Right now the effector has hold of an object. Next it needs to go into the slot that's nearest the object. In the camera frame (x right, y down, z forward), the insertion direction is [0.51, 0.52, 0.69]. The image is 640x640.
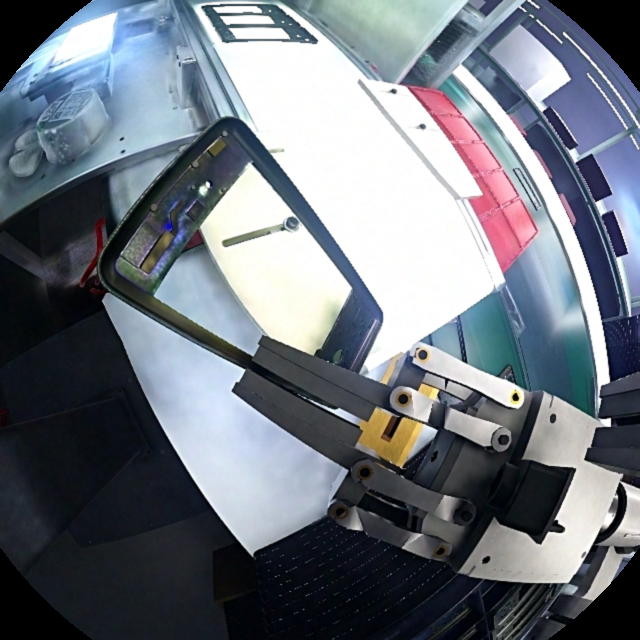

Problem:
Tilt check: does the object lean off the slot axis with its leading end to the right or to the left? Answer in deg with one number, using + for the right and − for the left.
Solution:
-1

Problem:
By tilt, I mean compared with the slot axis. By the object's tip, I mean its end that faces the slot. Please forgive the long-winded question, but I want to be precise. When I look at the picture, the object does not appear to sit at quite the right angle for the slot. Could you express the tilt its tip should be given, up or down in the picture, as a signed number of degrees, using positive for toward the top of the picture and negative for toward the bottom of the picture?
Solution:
-4°

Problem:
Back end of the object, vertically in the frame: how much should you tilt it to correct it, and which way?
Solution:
4°, up

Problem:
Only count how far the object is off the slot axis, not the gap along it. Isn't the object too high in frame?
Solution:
No

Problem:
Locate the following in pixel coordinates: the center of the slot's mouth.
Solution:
[403, 403]

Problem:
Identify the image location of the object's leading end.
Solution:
[361, 362]

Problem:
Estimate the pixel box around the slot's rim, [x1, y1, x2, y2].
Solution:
[382, 369, 422, 438]

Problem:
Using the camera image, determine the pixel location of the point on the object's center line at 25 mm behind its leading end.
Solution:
[347, 349]

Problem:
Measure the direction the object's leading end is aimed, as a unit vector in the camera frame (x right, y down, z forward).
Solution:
[0.49, 0.46, 0.74]

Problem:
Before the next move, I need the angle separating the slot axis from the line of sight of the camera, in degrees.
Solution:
21

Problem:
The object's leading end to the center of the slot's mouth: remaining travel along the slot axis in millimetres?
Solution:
Unclear from this far: roughly 130 to 163 mm. A closer look would help.

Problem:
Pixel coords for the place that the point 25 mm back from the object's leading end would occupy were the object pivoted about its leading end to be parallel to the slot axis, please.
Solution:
[346, 347]
